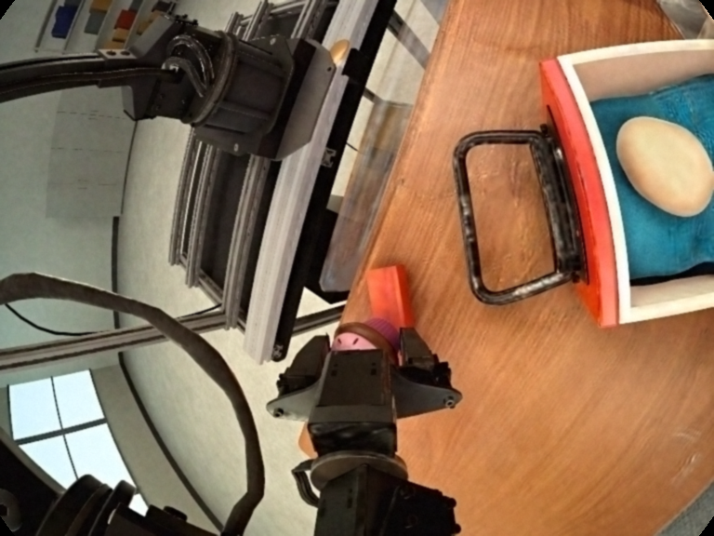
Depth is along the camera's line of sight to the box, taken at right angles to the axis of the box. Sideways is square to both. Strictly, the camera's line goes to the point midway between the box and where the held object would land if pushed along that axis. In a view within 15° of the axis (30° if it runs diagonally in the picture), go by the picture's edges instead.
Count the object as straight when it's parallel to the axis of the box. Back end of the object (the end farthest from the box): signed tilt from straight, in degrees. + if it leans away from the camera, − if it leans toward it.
13°
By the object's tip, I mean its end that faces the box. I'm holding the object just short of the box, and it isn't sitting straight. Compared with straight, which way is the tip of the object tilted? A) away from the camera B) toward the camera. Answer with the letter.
B
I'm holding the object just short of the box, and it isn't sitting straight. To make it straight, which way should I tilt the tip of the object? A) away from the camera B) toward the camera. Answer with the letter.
A
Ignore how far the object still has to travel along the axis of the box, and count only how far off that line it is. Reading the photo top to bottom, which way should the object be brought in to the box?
Toward the top
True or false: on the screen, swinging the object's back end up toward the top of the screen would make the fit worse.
False
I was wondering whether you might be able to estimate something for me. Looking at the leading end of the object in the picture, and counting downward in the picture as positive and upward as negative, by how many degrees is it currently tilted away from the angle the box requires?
-16°
